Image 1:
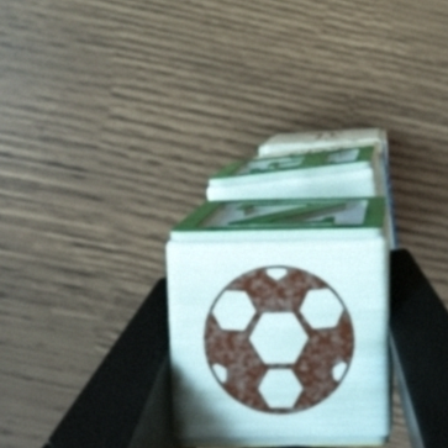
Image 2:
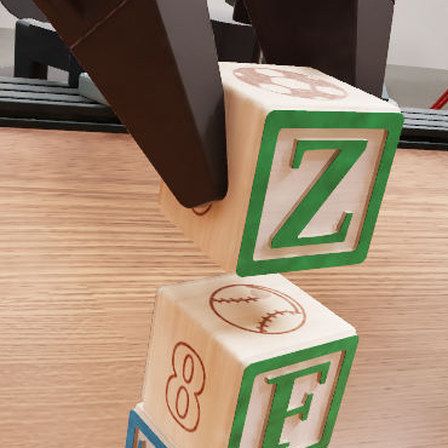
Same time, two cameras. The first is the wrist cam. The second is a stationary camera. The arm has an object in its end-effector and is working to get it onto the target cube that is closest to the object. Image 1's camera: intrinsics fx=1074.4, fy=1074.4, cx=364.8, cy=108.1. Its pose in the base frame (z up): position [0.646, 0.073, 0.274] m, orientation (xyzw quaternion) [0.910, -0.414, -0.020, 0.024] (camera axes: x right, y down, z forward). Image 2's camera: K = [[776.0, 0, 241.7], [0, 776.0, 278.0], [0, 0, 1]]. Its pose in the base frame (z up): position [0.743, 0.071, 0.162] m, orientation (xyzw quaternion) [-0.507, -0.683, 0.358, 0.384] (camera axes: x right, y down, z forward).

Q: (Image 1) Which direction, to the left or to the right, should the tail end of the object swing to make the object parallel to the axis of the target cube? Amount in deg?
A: 1° right
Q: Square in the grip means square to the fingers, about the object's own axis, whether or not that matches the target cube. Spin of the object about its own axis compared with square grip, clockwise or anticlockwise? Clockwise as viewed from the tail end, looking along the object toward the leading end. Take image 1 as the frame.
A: Clockwise
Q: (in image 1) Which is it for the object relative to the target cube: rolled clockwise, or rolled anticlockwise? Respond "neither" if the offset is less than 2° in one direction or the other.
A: Clockwise
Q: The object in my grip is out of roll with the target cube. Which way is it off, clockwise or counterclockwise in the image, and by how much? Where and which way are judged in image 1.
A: Clockwise, by 5°.
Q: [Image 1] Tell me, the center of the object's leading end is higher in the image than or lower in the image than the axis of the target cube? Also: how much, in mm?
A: 3 mm lower
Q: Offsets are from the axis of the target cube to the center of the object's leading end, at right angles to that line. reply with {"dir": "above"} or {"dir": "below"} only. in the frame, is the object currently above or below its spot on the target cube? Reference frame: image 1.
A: {"dir": "below"}
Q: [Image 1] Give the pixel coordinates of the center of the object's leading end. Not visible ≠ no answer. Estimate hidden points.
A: (299, 288)
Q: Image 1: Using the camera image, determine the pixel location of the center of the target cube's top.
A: (299, 254)
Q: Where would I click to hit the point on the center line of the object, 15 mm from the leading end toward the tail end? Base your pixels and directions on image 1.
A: (290, 312)
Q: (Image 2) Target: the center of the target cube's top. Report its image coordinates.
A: (258, 307)
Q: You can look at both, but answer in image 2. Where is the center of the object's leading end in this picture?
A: (258, 237)
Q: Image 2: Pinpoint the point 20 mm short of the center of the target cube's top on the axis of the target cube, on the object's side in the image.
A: (276, 213)
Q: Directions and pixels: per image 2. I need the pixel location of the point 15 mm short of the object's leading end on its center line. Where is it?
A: (273, 162)
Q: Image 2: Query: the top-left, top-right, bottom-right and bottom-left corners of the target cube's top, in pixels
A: (154, 284), (269, 263), (364, 329), (243, 363)
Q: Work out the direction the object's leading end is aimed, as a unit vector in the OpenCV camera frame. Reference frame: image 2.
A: [-0.18, 0.88, 0.44]
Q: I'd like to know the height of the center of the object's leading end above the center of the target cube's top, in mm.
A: 14
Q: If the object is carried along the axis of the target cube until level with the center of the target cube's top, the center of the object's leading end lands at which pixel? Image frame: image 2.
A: (246, 300)
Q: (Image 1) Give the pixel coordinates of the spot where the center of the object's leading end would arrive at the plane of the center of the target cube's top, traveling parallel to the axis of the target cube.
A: (306, 270)
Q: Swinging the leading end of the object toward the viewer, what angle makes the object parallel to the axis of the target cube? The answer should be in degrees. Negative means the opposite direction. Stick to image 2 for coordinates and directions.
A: -1
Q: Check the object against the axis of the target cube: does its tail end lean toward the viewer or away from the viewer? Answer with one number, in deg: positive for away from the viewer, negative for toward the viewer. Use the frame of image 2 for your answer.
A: 1
